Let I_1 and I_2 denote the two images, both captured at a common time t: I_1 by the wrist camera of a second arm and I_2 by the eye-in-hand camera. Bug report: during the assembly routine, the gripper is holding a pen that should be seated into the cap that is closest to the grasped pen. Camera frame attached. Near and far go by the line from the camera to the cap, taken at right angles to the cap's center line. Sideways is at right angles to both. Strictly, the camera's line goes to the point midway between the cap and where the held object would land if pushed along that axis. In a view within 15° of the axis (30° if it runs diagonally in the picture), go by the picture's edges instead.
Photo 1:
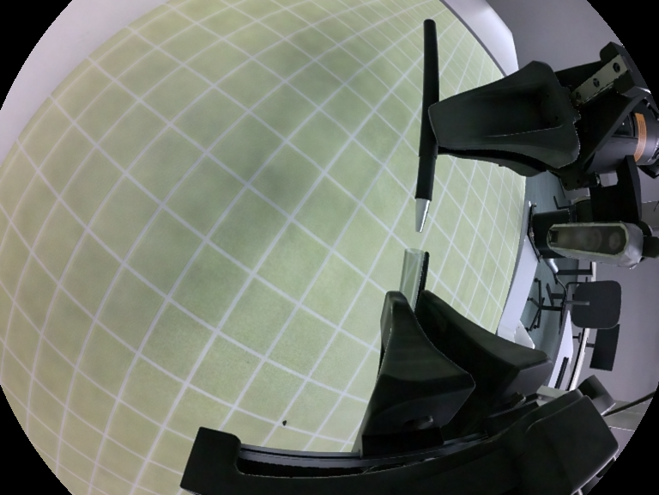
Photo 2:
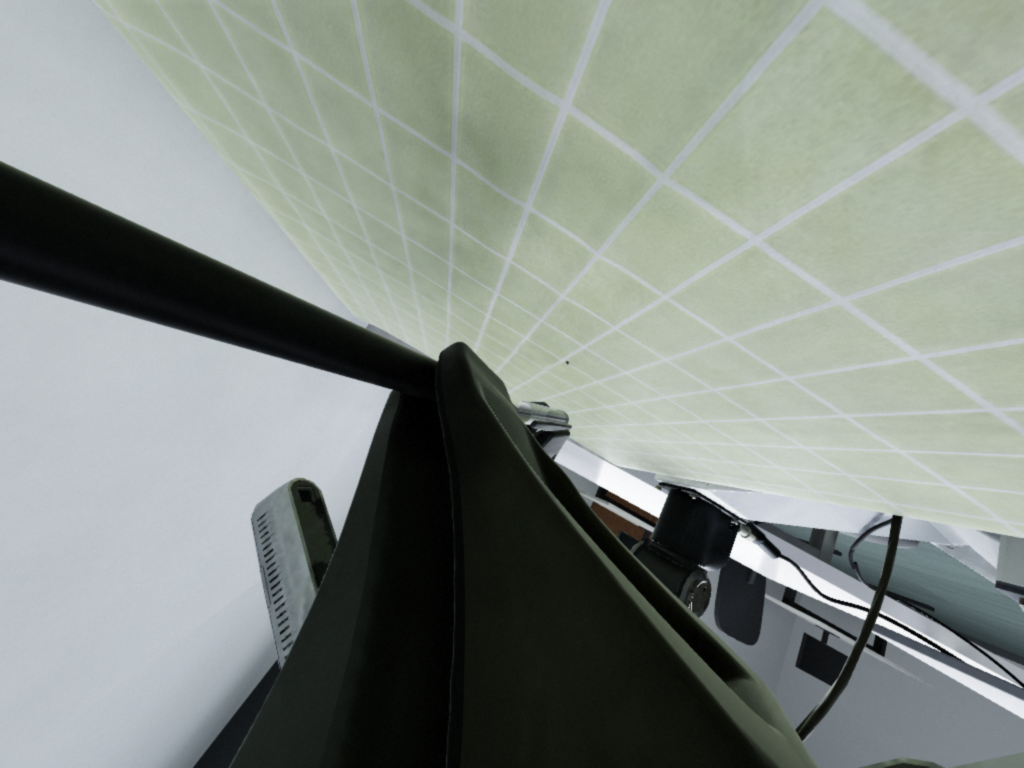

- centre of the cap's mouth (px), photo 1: [414, 251]
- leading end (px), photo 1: [418, 232]
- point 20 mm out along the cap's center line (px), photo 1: [419, 208]
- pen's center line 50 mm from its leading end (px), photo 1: [429, 133]
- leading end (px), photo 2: [514, 410]
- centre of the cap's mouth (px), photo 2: [522, 412]
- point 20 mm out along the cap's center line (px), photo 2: [495, 407]
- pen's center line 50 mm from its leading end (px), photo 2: [448, 386]
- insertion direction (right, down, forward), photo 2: [0.51, 0.16, 0.84]
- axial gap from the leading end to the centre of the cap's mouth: 8.9 mm
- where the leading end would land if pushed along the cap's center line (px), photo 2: [525, 412]
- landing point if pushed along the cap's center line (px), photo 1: [416, 250]
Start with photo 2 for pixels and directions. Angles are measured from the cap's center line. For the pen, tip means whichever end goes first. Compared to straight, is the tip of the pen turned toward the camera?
No
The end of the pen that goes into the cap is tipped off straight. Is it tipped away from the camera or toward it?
away
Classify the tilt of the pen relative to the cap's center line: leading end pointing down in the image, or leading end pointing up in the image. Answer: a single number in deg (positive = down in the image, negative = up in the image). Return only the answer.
4
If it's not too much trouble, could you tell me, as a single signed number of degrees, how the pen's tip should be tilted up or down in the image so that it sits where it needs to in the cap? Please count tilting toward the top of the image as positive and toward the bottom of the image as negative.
+4°
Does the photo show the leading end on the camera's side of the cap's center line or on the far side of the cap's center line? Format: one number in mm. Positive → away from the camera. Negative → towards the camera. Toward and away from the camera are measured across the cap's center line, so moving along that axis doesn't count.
-1.7
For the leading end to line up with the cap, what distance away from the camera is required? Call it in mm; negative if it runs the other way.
1.7
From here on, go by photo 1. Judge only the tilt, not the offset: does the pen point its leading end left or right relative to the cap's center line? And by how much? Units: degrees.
left, 2 deg
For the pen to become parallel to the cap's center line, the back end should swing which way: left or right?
left
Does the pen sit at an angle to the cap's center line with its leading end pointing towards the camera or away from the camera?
towards
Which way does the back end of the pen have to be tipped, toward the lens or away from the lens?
Toward the lens
